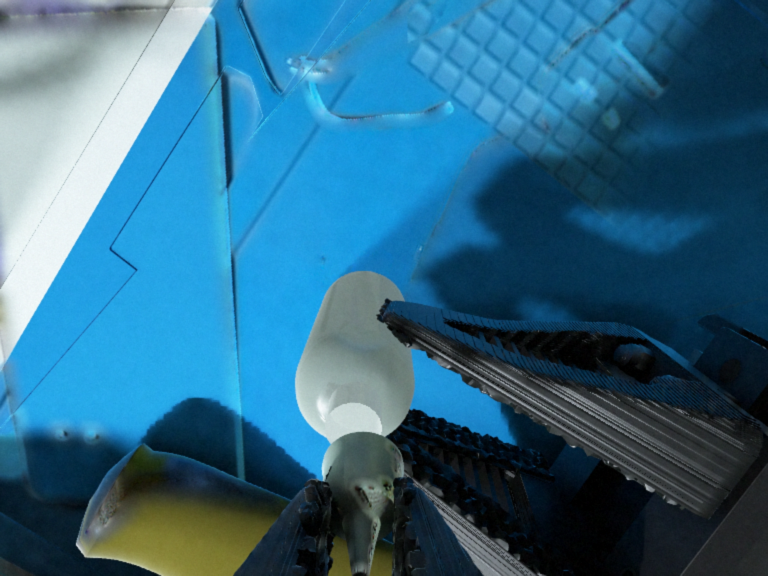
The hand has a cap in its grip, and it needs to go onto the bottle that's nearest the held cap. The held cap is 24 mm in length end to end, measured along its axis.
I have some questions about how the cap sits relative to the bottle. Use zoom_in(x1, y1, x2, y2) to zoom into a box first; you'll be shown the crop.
zoom_in(180, 266, 490, 576)
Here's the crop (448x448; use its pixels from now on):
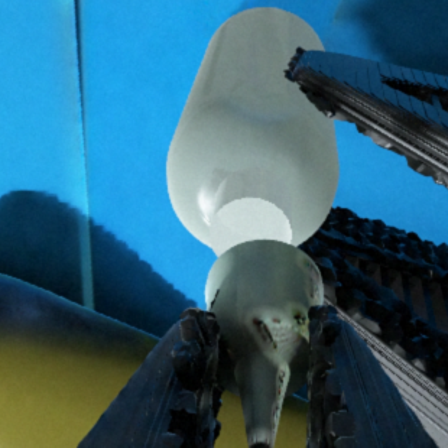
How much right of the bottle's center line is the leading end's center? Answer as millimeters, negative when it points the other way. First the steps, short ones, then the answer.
Leading end at x=264, y=286, bottle at x=250, y=235
Gap along the axis ≈ 4.8 mm
Pushed straight on, it lands at x=266, y=266
Its miss has a component of 18.1 px right
Scale that way ≈ 7.62 px/mm
Offset = 18.1 / 7.62 = 2.4 mm
=> 2.4
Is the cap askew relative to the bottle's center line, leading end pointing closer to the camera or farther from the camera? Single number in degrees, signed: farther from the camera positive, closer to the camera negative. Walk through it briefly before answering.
If it were straight, the cap would be seen about 33° from end-on
It's seen about 40° from end-on
Its rear end leans 40 - 33 = 7° farther from the camera, so its leading end points closer to the camera
=> -7
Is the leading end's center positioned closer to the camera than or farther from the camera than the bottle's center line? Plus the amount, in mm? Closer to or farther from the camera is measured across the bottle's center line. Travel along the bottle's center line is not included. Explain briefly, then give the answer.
Leading end at x=264, y=286, bottle at x=250, y=235
Gap along the axis ≈ 4.8 mm
Pushed straight on, it lands at x=266, y=266
Its miss has a component of 29.9 px farther from the camera
Scale that way ≈ 6.81 px/mm
Offset = 29.9 / 6.81 = 4.4 mm
=> Farther, 4.4 mm
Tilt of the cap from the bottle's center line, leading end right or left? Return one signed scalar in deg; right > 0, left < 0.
-1
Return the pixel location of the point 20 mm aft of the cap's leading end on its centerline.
x=260, y=418
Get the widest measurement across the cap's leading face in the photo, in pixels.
117 px
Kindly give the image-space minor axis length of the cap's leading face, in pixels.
93 px
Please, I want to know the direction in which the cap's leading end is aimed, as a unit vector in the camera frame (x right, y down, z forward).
[-0.01, -0.39, 0.92]
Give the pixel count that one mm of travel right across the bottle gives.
7.7
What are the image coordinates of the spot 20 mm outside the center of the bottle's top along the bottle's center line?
x=240, y=329
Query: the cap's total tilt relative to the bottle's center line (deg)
8°
